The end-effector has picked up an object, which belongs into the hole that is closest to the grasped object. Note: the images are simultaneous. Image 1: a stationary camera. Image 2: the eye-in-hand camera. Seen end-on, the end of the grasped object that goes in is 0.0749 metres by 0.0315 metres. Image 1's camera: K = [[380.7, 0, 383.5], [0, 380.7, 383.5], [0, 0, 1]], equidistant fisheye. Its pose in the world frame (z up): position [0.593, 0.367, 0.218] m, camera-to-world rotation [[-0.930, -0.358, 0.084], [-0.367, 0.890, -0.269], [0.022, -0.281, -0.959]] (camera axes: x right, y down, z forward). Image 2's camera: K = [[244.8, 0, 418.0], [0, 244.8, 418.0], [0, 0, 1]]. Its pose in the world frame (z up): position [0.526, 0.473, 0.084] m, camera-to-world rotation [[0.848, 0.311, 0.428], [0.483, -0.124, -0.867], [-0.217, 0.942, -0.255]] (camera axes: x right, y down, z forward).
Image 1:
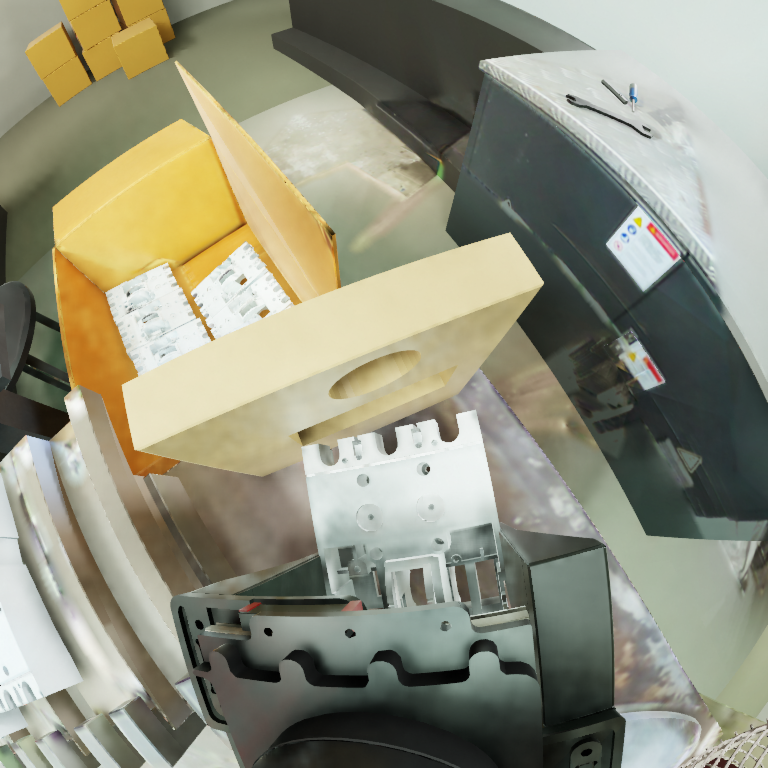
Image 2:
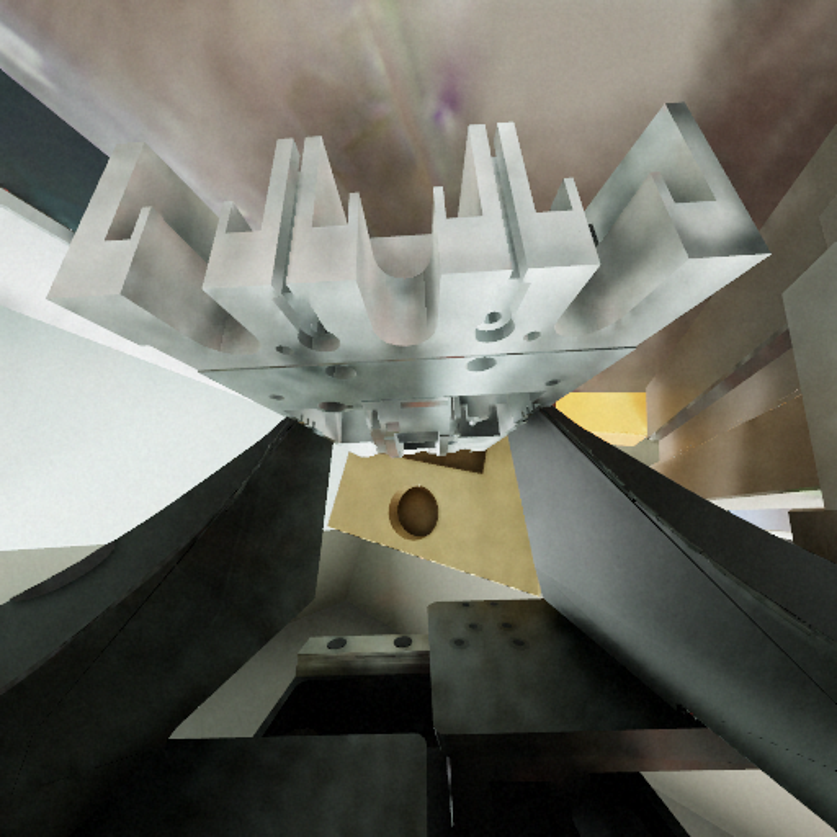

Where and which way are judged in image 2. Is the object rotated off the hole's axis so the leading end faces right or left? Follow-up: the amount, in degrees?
Left, 13°
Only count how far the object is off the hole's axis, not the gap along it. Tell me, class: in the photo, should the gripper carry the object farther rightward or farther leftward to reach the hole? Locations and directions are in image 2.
It should carry it farther rightward.
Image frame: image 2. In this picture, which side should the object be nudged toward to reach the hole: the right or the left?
It should be nudged toward the right.
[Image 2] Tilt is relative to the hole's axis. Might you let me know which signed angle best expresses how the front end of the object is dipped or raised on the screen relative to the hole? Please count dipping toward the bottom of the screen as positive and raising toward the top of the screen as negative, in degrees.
-3°
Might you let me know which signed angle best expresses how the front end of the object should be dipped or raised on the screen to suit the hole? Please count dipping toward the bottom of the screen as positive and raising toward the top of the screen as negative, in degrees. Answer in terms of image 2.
+3°
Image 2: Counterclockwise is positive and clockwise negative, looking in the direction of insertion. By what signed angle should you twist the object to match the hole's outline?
-15°
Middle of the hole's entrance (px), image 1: (375, 408)
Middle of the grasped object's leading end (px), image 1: (392, 433)
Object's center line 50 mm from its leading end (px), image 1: (412, 544)
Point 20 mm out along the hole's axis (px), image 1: (393, 449)
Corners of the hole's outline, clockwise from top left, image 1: (287, 436), (458, 364), (445, 386), (302, 446)
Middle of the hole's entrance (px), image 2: (428, 438)
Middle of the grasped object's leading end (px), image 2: (420, 429)
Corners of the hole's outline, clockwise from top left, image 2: (384, 408), (490, 423), (482, 474), (372, 452)
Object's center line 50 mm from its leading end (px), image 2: (418, 402)
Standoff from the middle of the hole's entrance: 13.1 mm
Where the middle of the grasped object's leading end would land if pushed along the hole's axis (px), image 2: (425, 434)
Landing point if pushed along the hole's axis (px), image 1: (380, 407)
